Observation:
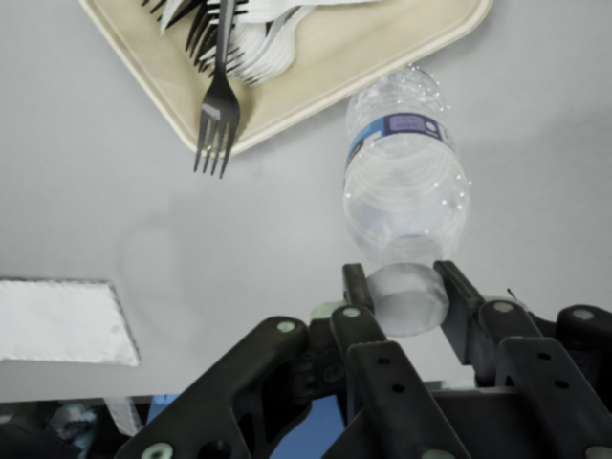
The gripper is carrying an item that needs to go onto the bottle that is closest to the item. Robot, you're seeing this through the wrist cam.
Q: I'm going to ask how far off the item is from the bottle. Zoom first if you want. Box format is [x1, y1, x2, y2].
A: [300, 190, 460, 350]
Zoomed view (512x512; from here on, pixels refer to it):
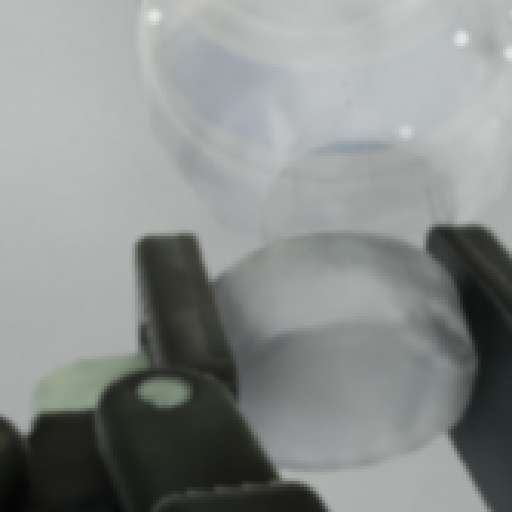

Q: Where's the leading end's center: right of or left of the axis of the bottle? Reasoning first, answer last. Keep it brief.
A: Leading end at (321, 312), bottle at (362, 263)
Gap along the axis ≈ 16.9 mm
Pushed straight on, it lands at (314, 220)
Its miss has a component of 43.5 px left
Scale that way ≈ 8.3 px/mm
Offset = 43.5 / 8.3 = 5.2 mm
Answer: Left

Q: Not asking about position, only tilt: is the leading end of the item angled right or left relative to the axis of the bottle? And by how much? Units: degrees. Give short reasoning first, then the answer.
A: Leading end at (321, 312)
10 mm back along its center line: (337, 387)
If it were straight, that would be at (326, 375)
The difference has a component of 9.8 px right
At about 9.52 px/mm, that's 9.8 / 9.52 = 1.0 mm
Its back end leans asin(1.0 / 10) = 6° that way, so its leading end points left
Answer: 6° left

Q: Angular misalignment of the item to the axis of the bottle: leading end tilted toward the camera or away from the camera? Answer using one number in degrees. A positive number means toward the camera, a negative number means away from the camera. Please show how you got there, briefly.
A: If it were straight, the item would be seen about 42° from end-on
It's seen about 54° from end-on
Its back end leans 54 - 42 = 12° away from the camera, so its leading end points toward the camera
Answer: 12

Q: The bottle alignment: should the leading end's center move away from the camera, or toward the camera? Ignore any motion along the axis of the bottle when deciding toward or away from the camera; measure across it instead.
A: Away

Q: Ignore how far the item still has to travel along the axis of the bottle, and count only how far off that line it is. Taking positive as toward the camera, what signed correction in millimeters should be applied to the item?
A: -7.3 mm
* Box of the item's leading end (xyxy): [190, 226, 455, 388]
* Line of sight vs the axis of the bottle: 40°
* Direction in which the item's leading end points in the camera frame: [-0.02, -0.71, 0.71]
